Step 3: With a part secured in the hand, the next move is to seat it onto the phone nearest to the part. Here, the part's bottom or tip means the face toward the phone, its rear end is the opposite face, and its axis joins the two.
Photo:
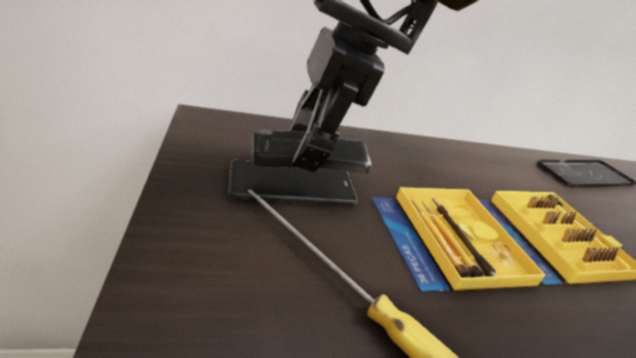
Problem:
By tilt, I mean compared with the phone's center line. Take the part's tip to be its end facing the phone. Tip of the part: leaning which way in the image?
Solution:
Right
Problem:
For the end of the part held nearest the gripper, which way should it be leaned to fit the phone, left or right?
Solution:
right
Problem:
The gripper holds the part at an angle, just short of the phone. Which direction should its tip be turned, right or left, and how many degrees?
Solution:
Left, 4.7 degrees
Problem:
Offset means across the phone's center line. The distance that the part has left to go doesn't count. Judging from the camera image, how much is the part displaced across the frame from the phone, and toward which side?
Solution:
13 mm toward the right
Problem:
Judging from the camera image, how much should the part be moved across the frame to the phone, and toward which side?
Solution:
13 mm toward the left
